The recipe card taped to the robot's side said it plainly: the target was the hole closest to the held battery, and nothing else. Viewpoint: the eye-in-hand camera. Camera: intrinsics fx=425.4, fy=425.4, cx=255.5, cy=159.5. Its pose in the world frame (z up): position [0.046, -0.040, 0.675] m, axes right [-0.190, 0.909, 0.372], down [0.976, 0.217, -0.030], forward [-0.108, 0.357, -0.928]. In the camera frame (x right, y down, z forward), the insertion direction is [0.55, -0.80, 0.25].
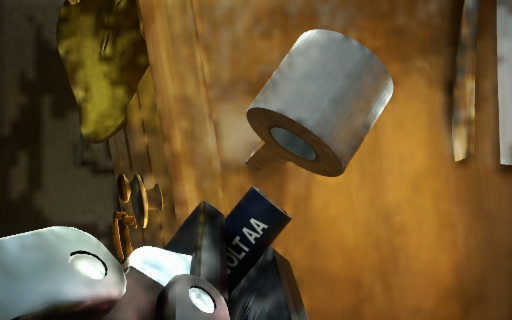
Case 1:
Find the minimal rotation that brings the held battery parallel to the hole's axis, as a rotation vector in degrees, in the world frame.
[-7, -15, 0]

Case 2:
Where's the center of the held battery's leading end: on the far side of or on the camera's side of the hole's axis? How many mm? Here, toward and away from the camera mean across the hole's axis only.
camera's side, 5.4 mm

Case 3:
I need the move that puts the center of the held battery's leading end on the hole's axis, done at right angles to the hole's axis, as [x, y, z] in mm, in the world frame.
[-0.8, -1.8, -6.6]

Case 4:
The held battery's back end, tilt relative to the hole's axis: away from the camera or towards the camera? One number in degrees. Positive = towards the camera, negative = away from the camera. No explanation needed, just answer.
-15

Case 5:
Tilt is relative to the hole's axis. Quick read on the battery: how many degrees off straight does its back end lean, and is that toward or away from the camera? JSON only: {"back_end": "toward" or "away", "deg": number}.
{"back_end": "away", "deg": 15}

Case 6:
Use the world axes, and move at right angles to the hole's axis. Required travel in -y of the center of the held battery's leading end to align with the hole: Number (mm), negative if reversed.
+1.8

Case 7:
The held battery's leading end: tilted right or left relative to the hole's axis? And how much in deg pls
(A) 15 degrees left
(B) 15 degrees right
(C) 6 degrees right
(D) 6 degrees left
C

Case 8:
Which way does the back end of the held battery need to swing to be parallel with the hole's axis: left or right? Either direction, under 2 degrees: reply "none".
right

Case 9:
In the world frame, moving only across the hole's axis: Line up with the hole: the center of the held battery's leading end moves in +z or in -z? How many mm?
-z, 6.6 mm
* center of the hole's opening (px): [292, 144]
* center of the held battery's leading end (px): [272, 201]
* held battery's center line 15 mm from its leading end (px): [237, 243]
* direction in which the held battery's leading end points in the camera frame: [0.63, -0.77, -0.02]
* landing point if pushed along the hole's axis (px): [308, 146]
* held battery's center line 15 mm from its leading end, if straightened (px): [241, 248]
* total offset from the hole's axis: 6.9 mm
